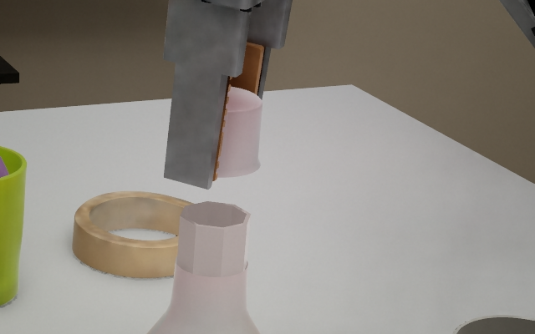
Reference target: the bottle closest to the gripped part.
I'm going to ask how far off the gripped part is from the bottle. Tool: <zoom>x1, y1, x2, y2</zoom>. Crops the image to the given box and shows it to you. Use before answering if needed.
<zoom>140, 110, 290, 260</zoom>
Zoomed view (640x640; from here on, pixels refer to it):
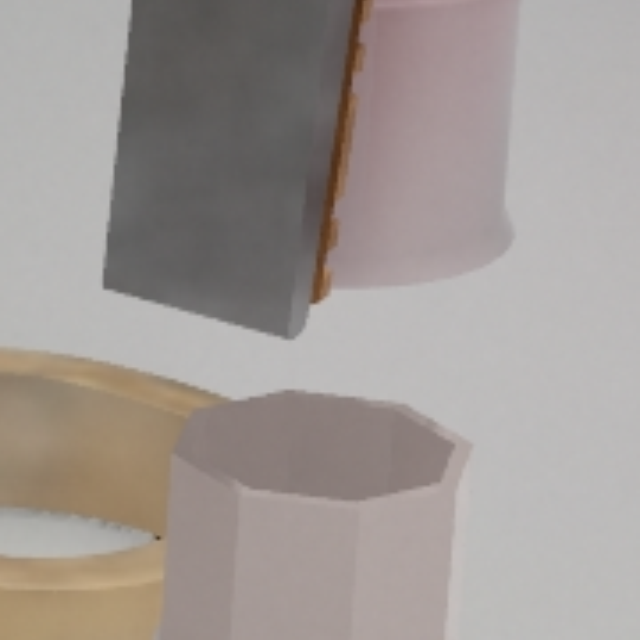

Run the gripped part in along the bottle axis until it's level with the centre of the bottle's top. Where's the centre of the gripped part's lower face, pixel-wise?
(297, 443)

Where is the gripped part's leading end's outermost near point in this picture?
(308, 287)

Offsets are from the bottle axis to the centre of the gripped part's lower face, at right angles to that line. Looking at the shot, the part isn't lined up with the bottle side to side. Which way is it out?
Left

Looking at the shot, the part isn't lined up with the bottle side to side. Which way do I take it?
Right

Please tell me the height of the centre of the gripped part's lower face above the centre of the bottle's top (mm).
19

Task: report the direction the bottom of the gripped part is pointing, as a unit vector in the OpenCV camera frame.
[-0.08, 0.94, 0.33]

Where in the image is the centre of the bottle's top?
(322, 447)

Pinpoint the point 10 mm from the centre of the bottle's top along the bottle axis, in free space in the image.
(331, 329)

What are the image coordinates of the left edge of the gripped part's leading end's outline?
(111, 203)

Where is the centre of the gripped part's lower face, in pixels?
(313, 218)
